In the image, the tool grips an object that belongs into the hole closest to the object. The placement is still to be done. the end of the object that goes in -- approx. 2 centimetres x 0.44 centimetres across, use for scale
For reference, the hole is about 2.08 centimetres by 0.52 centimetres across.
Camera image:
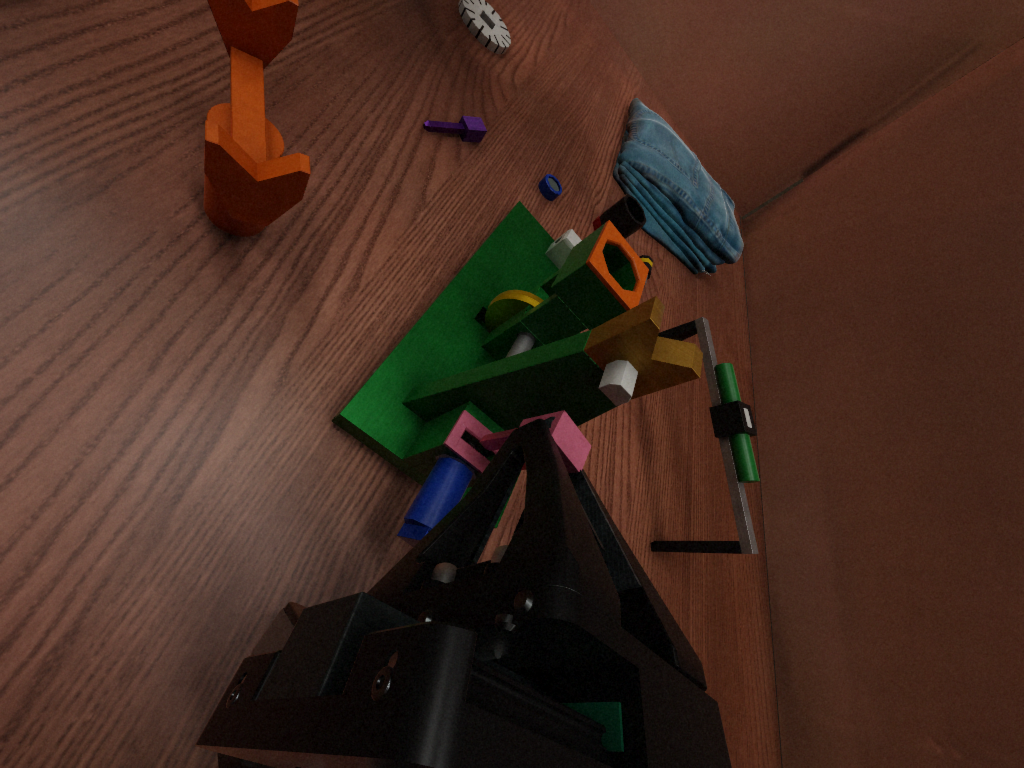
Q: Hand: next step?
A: Tilt the object's tail end 5° up in the image and 5° towards the camera, pivoting on its leading end. Turn it 6° counterclockwise, as seen from its tail end. Move the object 5.1 mm up in the image and 1.9 mm away from the camera. Then push it straight in.
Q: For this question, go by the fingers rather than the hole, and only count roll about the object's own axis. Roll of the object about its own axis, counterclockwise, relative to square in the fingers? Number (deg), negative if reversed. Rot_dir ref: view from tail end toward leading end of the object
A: -7
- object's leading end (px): (493, 454)
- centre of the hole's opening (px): (480, 446)
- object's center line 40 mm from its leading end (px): (562, 443)
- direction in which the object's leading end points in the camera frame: [-0.69, 0.23, 0.69]
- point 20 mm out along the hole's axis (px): (505, 438)
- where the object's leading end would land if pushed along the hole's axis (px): (480, 457)
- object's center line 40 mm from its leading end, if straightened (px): (554, 436)
